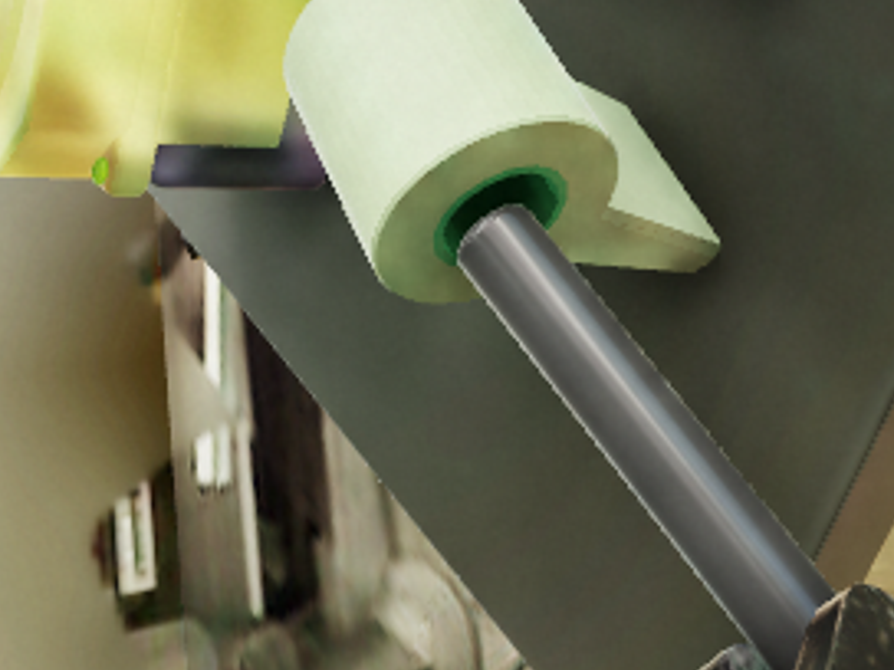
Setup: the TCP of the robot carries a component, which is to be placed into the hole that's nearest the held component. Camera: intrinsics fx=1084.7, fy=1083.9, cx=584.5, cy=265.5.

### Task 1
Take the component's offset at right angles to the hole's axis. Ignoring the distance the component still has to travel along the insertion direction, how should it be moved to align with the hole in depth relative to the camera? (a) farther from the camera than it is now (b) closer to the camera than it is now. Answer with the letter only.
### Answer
a
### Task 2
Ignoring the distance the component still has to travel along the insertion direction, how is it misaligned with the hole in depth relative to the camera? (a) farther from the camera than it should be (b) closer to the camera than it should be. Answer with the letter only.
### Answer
b
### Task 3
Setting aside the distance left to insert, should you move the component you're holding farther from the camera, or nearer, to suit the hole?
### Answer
Farther
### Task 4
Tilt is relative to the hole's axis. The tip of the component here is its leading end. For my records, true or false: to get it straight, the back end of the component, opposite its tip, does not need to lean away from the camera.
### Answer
True
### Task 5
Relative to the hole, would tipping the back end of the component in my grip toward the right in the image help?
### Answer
No
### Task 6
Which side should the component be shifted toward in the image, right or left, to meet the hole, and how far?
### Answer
Right, 2.2 mm
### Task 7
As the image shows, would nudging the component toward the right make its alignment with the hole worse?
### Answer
No
